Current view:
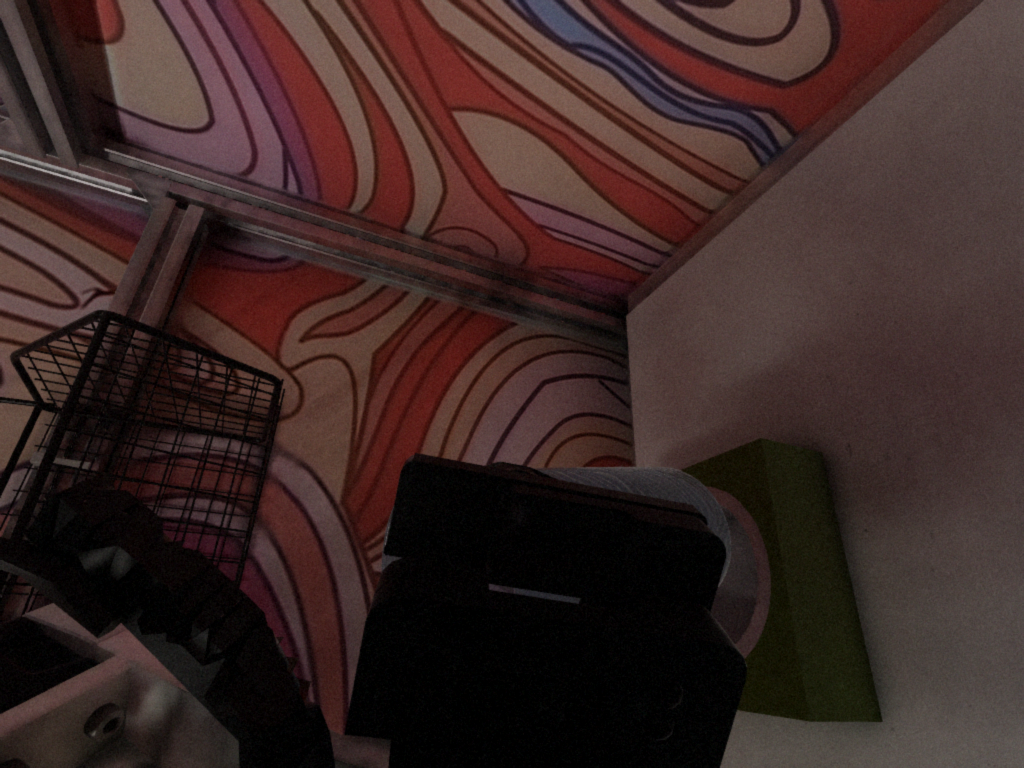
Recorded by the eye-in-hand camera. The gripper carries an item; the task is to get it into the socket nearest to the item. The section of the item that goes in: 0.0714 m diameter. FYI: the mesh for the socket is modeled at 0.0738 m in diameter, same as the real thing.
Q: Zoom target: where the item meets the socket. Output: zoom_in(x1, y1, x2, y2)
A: zoom_in(440, 280, 880, 720)
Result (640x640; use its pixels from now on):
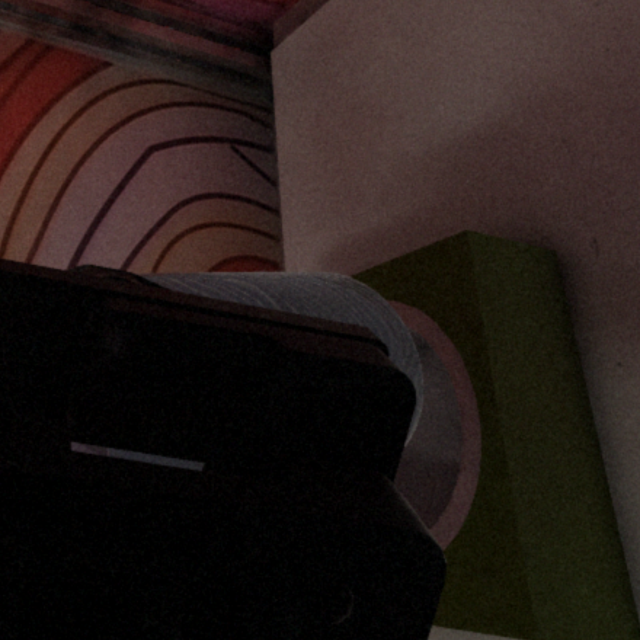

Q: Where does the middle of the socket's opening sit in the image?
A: [379, 426]

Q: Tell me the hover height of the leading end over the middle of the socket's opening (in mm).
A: 19.7

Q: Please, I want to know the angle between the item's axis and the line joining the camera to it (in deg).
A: 34

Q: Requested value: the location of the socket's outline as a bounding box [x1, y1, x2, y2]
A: [313, 320, 462, 544]

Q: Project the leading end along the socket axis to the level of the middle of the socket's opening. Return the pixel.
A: [377, 374]

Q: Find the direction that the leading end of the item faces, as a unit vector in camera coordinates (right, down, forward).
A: [0.74, 0.04, 0.67]

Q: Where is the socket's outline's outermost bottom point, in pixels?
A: [375, 541]

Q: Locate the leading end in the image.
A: [332, 368]

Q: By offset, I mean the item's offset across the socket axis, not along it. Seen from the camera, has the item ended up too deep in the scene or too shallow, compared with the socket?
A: Too deep

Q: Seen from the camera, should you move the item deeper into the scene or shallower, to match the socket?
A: Shallower

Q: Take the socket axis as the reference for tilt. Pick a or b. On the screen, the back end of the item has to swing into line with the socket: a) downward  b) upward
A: b

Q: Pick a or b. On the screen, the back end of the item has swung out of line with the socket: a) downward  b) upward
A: a

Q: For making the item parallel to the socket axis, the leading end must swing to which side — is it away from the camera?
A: no

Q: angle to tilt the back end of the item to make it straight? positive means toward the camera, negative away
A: -20°
